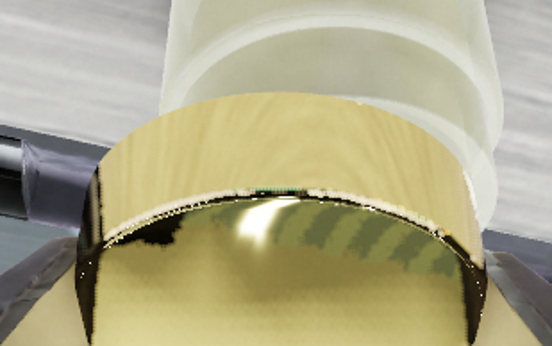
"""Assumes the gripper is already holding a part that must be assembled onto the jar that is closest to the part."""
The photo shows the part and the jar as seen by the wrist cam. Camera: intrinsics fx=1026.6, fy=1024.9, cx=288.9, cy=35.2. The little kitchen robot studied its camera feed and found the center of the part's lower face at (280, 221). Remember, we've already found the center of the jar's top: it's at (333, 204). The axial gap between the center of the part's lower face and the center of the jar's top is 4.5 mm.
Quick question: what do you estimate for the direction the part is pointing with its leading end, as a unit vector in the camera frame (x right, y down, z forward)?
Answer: [0.00, -0.70, 0.71]

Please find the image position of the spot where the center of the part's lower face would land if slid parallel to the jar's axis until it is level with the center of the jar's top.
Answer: (280, 196)

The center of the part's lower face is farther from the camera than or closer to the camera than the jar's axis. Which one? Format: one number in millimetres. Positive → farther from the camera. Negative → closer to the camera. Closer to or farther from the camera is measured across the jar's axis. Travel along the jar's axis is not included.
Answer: -2.3

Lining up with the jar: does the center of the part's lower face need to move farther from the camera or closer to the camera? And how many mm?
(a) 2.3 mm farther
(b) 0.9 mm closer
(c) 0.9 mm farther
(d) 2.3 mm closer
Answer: a

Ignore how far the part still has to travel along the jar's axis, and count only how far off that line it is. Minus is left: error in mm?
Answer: -7.8 mm

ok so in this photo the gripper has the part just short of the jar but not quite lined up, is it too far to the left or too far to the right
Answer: too far to the left

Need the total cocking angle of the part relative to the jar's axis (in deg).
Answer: 0.1°
